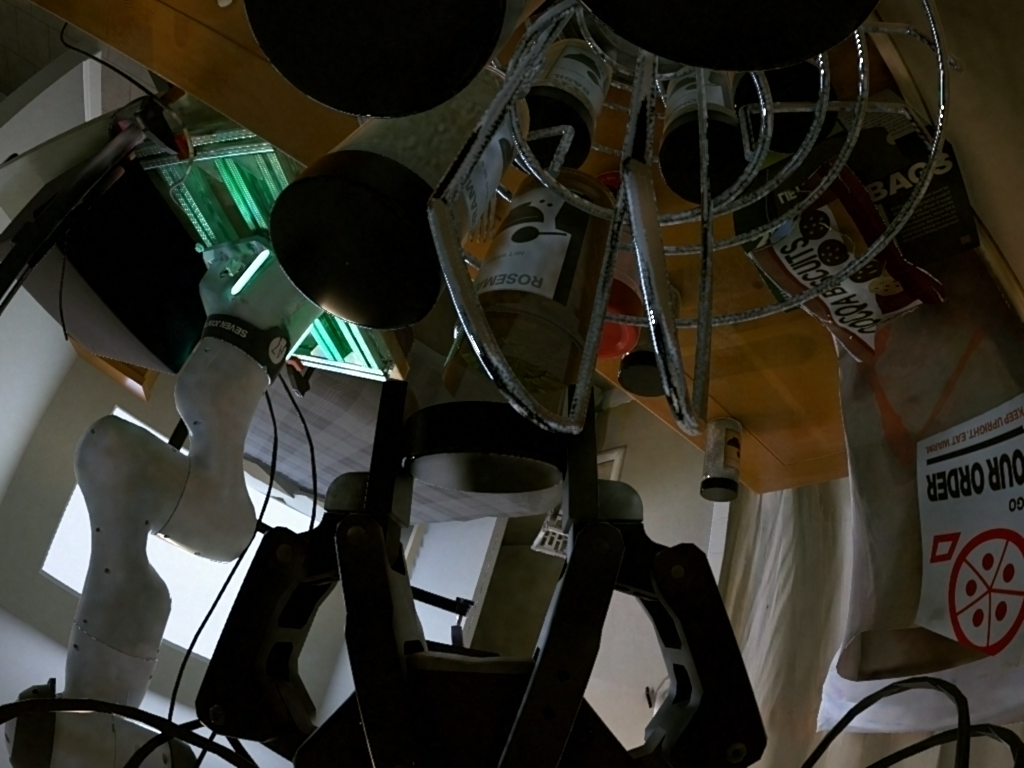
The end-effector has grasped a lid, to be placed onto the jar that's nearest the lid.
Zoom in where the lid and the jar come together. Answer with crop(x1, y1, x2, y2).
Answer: crop(360, 250, 610, 500)
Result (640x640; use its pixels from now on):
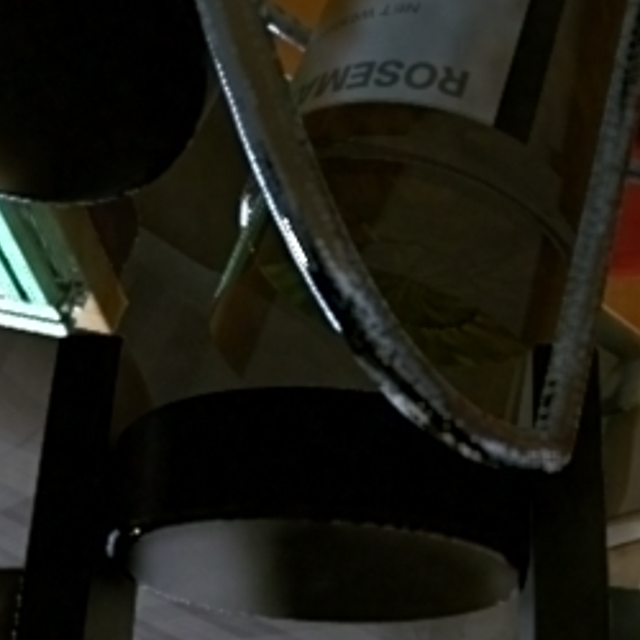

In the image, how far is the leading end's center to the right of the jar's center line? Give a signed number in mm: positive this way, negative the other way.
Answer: -2

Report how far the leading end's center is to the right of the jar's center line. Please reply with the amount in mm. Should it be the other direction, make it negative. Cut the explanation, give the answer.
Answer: -2

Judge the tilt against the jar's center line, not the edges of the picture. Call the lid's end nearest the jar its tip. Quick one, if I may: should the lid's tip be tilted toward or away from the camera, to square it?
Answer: Away

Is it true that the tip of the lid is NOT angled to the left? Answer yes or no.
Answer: no

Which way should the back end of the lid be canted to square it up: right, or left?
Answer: It should be canted left.

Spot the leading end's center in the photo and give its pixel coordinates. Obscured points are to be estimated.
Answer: [325, 467]

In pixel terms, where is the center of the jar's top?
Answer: [406, 279]

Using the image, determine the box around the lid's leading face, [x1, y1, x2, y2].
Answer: [117, 384, 533, 527]

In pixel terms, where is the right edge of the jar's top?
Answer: [557, 329]

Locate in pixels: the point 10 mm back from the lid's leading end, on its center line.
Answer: [320, 556]

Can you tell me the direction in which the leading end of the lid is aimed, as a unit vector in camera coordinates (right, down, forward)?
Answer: [0.03, -0.90, 0.43]

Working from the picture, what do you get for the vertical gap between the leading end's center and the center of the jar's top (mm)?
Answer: 26

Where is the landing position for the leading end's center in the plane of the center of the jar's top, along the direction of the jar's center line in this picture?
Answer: [389, 274]

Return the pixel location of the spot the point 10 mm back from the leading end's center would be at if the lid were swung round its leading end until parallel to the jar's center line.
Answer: [298, 550]
